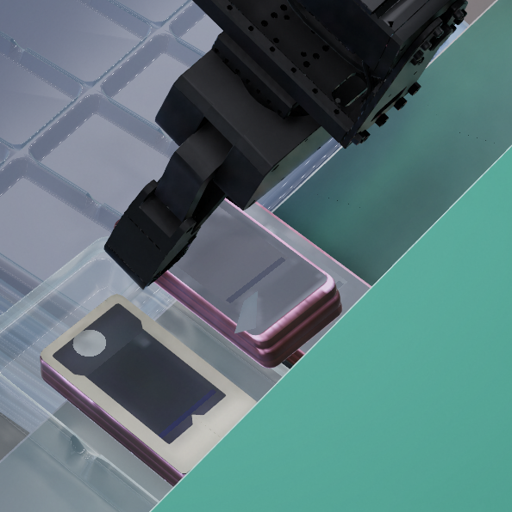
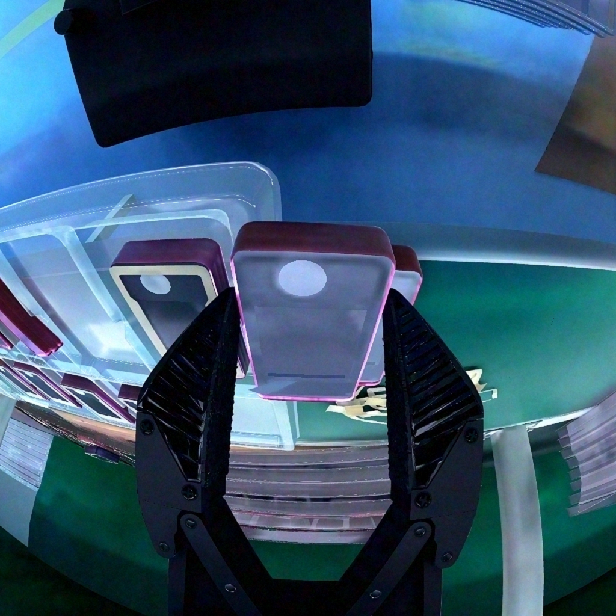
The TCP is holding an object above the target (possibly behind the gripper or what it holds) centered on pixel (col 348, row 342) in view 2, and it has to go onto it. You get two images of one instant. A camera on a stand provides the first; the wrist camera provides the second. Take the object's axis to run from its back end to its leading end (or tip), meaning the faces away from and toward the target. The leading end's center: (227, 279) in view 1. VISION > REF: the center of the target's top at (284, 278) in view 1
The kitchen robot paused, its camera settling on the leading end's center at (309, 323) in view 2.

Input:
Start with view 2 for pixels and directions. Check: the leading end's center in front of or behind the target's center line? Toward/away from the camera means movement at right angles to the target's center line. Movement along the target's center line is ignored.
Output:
in front

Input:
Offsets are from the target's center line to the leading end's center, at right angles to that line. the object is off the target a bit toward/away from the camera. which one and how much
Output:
toward, 19.0 mm

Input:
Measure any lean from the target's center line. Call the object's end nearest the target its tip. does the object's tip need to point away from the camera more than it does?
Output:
no

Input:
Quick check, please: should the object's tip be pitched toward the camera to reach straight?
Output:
Yes

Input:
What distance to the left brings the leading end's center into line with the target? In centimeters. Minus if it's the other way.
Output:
-1.91

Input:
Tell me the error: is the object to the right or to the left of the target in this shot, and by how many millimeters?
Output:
To the left, 19.1 millimeters

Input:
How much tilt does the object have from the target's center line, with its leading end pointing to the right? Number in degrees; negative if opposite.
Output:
-1
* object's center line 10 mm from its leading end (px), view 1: (227, 266)
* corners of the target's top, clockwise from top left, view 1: (169, 249), (248, 190), (399, 307), (322, 372)
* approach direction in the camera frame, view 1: [-0.08, 0.62, 0.78]
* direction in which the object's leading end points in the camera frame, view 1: [-0.06, 0.65, 0.76]
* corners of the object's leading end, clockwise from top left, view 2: (237, 219), (390, 226), (349, 381), (262, 378)
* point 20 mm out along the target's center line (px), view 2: (350, 377)
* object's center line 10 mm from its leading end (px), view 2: (308, 341)
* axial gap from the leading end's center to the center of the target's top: 0.25 cm
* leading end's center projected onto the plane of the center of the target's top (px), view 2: (309, 319)
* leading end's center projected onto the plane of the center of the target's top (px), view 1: (227, 282)

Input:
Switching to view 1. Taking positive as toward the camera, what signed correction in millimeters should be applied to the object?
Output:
-3.2 mm

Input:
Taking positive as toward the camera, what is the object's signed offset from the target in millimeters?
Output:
+3.2 mm
